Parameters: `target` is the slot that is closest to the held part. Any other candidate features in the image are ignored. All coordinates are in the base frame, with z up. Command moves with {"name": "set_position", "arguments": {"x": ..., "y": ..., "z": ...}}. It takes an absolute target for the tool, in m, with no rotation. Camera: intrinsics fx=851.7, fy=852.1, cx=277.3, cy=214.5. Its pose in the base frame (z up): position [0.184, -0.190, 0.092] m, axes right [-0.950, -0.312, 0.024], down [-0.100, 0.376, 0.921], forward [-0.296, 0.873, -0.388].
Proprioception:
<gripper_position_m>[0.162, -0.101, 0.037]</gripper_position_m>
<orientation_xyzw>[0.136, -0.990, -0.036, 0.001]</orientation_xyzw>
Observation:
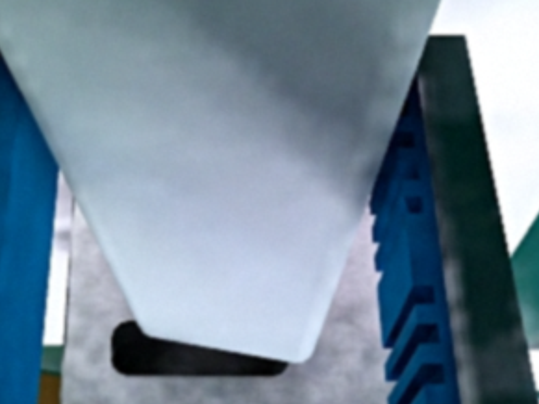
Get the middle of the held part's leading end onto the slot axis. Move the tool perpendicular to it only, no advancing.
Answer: {"name": "set_position", "arguments": {"x": 0.167, "y": -0.100, "z": 0.041}}
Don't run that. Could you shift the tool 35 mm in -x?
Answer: {"name": "set_position", "arguments": {"x": 0.127, "y": -0.101, "z": 0.037}}
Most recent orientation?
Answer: [0.136, -0.990, -0.036, 0.001]
